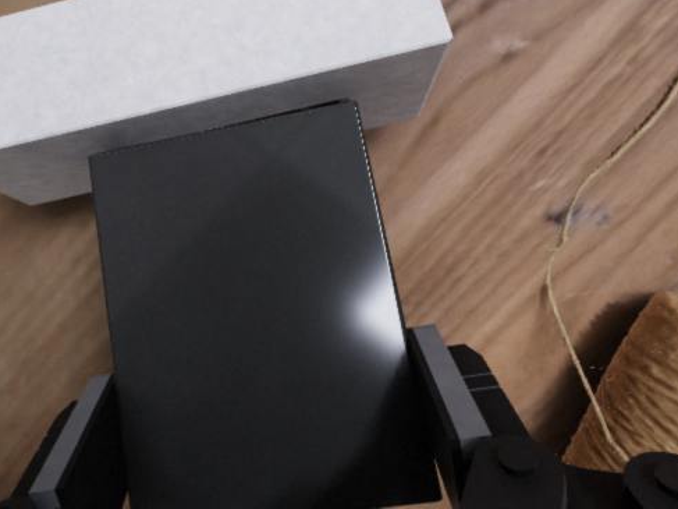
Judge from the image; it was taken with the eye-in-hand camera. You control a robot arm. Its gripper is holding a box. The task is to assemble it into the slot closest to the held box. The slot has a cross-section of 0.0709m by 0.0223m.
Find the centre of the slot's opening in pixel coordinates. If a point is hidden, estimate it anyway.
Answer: (226, 141)

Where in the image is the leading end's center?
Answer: (224, 133)

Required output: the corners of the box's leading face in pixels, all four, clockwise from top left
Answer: (86, 151), (356, 95), (352, 116), (115, 164)

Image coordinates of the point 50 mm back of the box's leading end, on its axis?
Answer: (257, 330)

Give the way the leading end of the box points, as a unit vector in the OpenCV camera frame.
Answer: [-0.17, -0.97, 0.18]

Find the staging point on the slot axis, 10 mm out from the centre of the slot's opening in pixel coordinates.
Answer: (232, 173)

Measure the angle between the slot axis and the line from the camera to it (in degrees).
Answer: 68 degrees

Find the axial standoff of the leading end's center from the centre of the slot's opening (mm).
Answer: 3.9 mm

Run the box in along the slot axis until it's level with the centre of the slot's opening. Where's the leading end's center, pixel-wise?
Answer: (221, 119)

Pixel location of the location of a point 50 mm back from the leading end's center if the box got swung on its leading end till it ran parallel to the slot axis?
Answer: (261, 330)

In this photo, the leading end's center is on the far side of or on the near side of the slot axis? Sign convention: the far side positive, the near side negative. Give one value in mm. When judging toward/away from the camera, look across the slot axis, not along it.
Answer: -15.9

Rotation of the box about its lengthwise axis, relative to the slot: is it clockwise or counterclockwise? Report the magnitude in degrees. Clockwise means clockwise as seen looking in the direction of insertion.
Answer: Counterclockwise, 2 degrees

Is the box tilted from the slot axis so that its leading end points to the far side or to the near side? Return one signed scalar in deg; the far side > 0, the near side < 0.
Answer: -8

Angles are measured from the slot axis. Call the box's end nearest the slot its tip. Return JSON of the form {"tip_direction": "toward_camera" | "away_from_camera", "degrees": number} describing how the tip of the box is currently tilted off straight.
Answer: {"tip_direction": "toward_camera", "degrees": 8}

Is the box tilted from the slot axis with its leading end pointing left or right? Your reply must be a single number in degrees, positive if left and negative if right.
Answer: -1

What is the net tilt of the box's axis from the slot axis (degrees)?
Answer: 8 degrees
